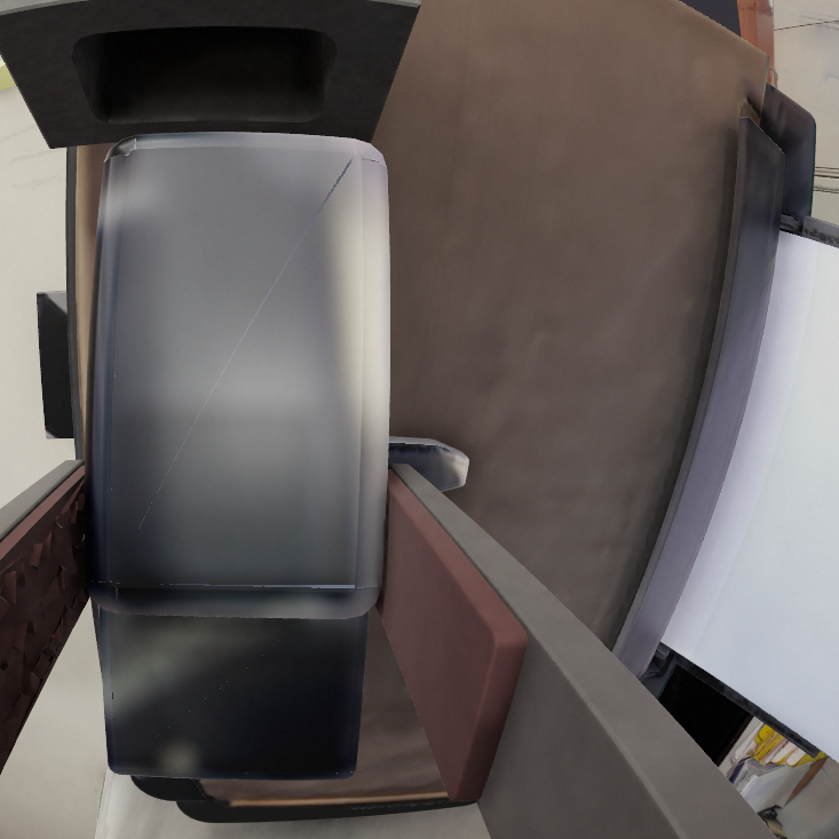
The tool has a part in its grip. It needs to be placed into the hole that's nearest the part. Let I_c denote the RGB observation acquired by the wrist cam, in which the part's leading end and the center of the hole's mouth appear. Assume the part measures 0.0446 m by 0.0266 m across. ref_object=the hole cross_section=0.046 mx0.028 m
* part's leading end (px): (246, 161)
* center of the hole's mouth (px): (204, 77)
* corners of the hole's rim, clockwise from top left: (64, 37), (341, 32), (321, 124), (96, 126)
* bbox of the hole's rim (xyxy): [64, 32, 341, 126]
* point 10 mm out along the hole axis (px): (201, 115)
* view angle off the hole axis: 47°
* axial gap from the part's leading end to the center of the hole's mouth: 20 mm
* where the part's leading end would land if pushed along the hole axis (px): (248, 80)
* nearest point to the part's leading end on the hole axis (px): (198, 158)

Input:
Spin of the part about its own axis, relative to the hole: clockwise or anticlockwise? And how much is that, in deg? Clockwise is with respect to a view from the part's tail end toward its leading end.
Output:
anticlockwise, 1°

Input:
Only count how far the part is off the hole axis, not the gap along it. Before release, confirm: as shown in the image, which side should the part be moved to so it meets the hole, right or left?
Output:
Left

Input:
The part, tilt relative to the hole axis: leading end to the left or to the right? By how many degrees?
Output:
0°

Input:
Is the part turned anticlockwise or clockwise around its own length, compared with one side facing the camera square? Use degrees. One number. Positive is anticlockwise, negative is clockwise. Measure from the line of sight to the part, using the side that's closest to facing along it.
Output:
1

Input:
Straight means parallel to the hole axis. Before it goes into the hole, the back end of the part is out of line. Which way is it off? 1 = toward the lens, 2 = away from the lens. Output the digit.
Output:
2

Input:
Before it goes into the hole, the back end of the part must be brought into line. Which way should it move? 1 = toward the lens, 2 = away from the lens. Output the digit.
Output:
1
